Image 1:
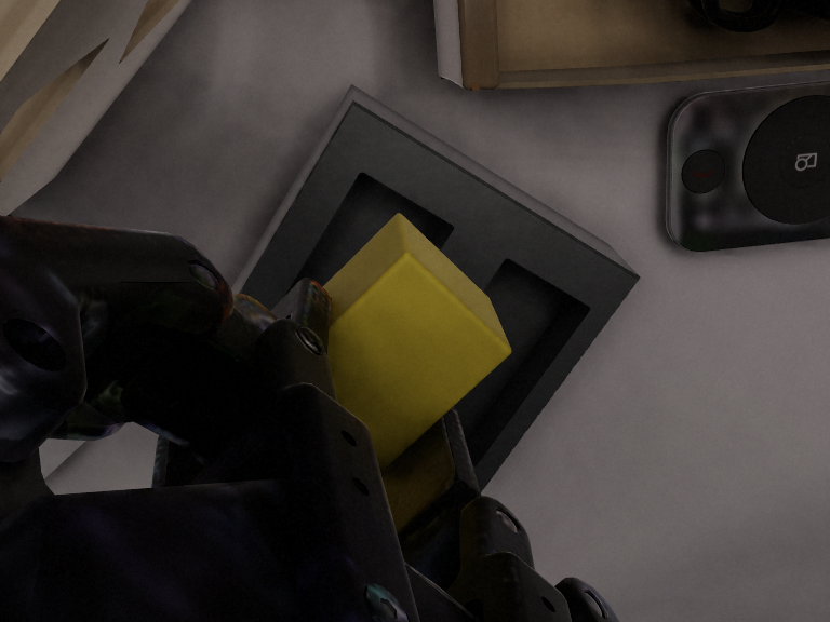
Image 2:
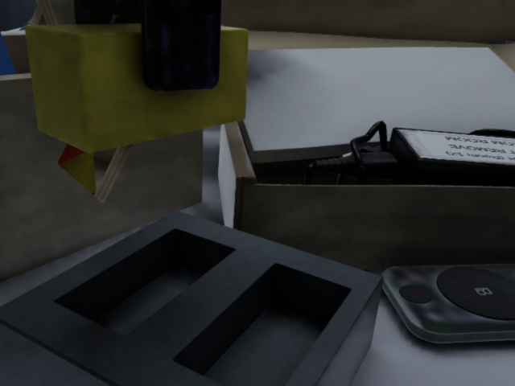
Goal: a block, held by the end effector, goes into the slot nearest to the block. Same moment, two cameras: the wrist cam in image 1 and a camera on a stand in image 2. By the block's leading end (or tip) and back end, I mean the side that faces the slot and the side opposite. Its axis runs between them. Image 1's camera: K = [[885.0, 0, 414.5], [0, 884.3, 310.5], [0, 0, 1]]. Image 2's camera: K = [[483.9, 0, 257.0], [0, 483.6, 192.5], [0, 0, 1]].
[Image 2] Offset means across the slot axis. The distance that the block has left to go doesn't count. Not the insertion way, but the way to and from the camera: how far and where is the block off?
5.6 mm too far from the camera
